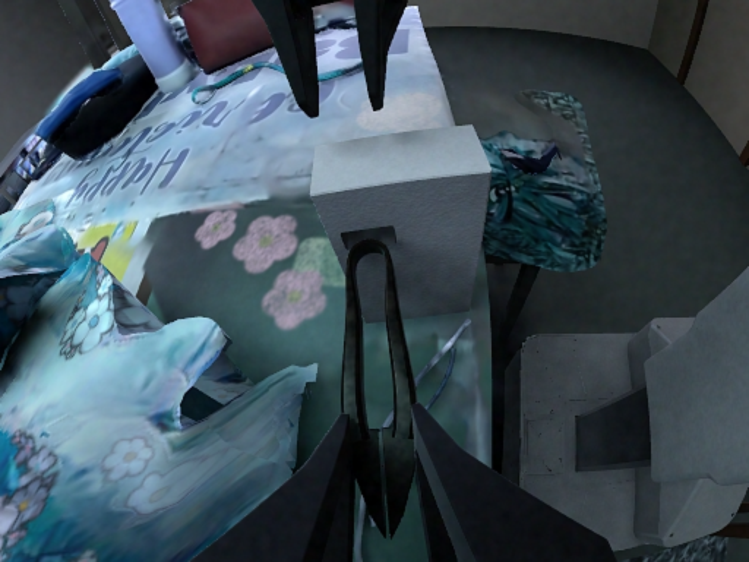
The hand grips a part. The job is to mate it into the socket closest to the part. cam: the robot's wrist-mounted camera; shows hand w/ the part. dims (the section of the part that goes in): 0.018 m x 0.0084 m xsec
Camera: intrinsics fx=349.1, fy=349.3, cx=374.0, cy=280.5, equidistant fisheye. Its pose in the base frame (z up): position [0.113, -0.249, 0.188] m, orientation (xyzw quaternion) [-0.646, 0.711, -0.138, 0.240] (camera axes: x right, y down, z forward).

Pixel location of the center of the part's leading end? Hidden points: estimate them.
(368, 244)
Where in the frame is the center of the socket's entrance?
(369, 238)
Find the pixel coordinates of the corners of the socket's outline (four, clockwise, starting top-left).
(339, 232), (394, 225), (397, 243), (346, 250)
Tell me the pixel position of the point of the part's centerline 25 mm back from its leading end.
(372, 302)
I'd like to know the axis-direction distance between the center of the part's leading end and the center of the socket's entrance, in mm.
3.0 mm
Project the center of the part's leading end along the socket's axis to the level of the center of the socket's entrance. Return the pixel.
(368, 238)
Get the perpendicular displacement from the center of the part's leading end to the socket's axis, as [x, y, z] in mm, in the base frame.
[0.0, -0.2, 0.1]
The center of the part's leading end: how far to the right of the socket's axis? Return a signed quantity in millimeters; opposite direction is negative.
-0.2
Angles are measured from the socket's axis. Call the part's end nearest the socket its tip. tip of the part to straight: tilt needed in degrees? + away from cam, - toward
+3°
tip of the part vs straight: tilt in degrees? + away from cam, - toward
-3°
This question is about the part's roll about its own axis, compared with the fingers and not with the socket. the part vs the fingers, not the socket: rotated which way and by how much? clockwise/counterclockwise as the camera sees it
counterclockwise, 11°
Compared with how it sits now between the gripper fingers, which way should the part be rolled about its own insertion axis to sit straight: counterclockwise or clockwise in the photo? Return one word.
clockwise
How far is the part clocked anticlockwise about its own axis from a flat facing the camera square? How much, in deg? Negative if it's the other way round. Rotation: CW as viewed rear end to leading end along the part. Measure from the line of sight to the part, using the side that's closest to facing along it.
11
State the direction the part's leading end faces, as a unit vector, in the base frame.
[1.00, 0.01, 0.05]
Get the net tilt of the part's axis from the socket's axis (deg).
3°
